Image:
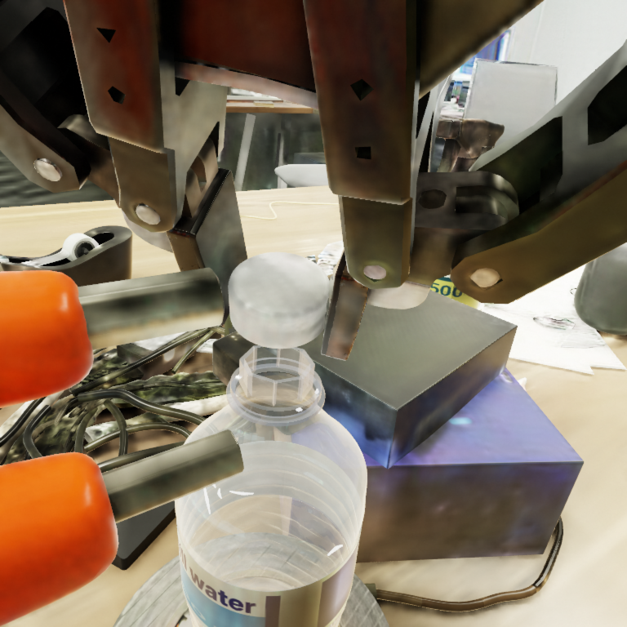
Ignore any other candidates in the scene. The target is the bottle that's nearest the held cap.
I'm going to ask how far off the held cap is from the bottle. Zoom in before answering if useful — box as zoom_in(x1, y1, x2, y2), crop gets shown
zoom_in(210, 220, 410, 420)
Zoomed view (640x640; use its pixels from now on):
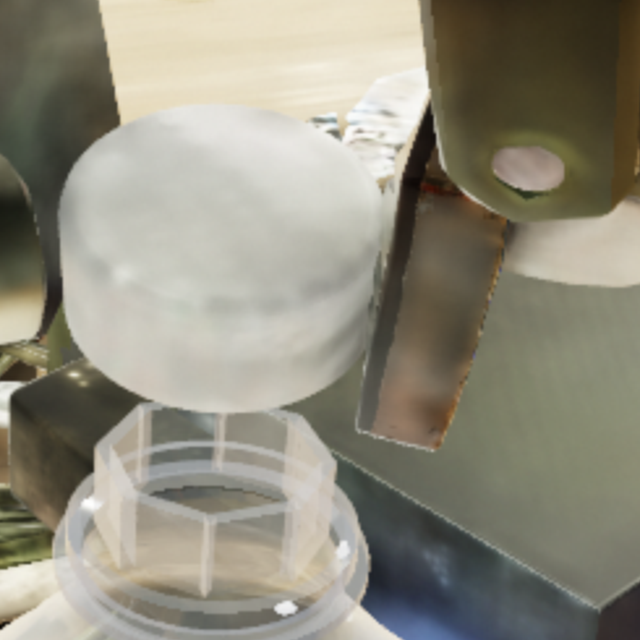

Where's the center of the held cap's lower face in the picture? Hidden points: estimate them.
(221, 296)

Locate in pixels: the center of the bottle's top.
(217, 454)

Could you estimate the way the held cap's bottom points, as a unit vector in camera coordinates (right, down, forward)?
[-0.11, 0.72, 0.68]

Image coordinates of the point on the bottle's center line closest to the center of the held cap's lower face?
(228, 281)

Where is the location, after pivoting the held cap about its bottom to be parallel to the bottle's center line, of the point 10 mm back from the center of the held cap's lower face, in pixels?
(229, 186)

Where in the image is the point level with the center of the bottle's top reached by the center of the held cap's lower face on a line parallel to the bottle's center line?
(210, 472)

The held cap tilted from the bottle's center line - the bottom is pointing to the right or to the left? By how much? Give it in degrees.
left, 1 degree

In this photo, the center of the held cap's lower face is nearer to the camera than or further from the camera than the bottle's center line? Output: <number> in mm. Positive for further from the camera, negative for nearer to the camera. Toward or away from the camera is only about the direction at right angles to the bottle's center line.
-2.9

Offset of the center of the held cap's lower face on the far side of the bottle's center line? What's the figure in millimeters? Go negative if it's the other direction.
-2.9

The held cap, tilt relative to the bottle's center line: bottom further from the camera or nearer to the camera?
further

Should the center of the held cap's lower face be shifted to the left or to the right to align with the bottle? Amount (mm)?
right, 0.5 mm
